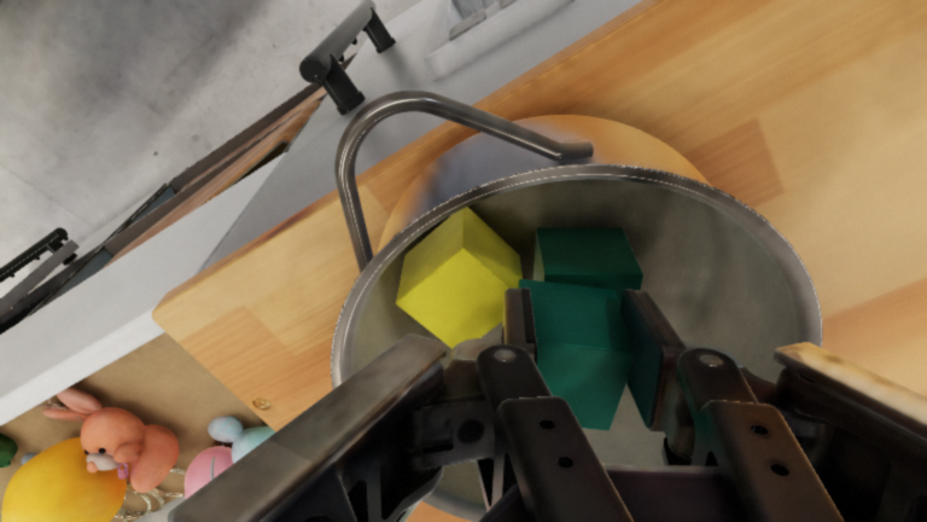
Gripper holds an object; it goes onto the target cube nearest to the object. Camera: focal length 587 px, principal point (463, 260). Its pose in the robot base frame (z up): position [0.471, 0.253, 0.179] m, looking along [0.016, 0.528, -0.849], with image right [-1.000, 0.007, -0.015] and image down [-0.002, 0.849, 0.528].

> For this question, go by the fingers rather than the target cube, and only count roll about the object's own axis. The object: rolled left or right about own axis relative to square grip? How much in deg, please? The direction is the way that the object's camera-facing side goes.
Right, 5 degrees
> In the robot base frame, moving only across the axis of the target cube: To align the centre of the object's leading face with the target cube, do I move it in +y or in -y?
-y
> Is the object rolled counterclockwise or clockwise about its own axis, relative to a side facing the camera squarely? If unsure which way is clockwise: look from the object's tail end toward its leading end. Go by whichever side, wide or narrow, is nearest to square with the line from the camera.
Clockwise
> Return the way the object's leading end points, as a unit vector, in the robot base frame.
[0.00, 0.01, -1.00]
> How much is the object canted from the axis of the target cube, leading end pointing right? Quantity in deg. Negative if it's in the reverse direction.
0
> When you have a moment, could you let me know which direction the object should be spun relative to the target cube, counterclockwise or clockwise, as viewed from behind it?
Counterclockwise
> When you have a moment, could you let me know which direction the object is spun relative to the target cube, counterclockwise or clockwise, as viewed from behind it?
Clockwise
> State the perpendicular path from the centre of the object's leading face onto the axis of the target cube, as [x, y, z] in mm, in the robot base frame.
[-9.8, -3.0, 0.0]
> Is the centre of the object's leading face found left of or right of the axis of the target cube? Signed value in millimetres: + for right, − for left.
-10.2
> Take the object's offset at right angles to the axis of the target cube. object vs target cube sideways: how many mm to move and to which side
10.2 mm, right
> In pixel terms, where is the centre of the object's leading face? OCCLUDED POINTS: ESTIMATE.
(557, 322)
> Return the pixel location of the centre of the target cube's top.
(589, 313)
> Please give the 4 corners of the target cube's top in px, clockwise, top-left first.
(544, 273), (644, 273), (630, 350), (538, 349)
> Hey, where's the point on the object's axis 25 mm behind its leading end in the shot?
(568, 377)
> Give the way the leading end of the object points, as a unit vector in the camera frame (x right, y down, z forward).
[0.02, -0.52, 0.85]
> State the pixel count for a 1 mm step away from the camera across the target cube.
2.6
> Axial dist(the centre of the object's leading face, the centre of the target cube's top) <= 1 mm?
Yes
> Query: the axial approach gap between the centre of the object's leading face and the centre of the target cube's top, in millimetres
0.6 mm
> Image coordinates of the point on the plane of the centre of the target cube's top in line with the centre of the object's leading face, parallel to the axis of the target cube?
(557, 320)
